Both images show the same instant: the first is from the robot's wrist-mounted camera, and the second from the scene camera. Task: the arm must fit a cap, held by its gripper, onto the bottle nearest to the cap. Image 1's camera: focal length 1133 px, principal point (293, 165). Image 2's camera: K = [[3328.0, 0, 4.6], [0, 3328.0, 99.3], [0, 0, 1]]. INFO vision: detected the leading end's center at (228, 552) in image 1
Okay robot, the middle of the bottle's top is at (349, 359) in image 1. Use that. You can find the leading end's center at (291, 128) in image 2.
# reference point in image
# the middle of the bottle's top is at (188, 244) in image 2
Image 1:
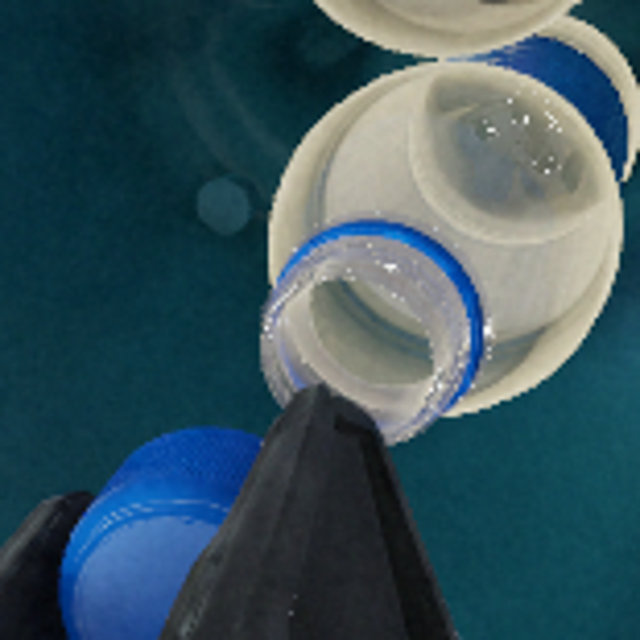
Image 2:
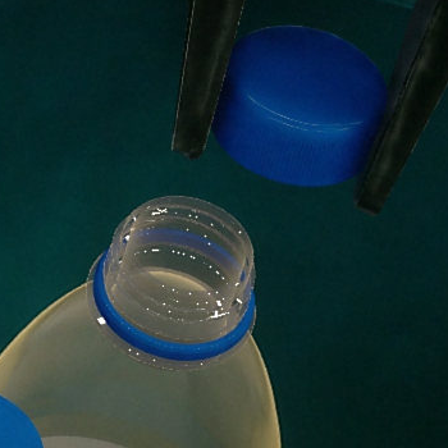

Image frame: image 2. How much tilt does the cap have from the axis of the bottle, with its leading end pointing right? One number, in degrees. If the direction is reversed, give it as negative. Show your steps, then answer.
Leading end at (291, 128)
10 mm back along its center line: (304, 87)
If it were straight, that would be at (304, 90)
The difference has a component of 1.5 px left
At about 5.66 px/mm, that's 1.5 / 5.66 = 0.3 mm
Its back end leans asin(0.3 / 10) = 2° that way, so its leading end points right
Answer: +2

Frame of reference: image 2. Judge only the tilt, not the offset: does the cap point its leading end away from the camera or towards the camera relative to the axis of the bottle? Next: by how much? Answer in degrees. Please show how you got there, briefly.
If it were straight, the cap would be seen about 46° from end-on
It's seen about 50° from end-on
Its back end leans 50 - 46 = 4° away from the camera, so its leading end points towards the camera
Answer: Towards, 4°

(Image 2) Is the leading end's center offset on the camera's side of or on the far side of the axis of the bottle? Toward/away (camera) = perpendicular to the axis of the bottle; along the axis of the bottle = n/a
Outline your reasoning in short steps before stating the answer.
Image 2: leading end at (291, 128), bottle at (188, 244)
Image 1: leading end at (228, 552), bottle at (349, 359)
Let g be the gap along the axis, d the offset away from image 2's camera, and s the offset to the right in image 2
s ≈ 11.3 mm
In image 2 it looks 25.5 mm out along the axis: 0.69 g + 0.72 d - 0.01 s = 25.5
In image 1 it looks 1.9 mm across the axis (right is positive): 0.86 d - 0.5 s = 1.9
Solving: g = 28.0 mm, d = 8.8 mm
Answer: Far side

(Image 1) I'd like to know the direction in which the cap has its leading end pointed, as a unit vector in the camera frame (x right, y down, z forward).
[0.25, -0.24, 0.94]

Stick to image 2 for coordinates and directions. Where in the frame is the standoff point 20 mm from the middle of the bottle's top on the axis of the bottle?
(211, 171)

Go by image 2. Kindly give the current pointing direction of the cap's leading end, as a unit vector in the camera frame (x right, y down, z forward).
[-0.16, 0.74, 0.65]

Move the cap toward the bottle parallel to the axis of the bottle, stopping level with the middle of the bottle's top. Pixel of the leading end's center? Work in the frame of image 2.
(257, 231)

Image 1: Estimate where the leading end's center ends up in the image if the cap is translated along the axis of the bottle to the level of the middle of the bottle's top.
(303, 446)

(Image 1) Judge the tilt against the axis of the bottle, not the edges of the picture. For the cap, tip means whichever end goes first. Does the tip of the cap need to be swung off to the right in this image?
Yes.

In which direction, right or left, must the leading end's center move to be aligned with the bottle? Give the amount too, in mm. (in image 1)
Right, 6.2 mm

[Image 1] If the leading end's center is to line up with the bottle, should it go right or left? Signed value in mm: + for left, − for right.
-6.2
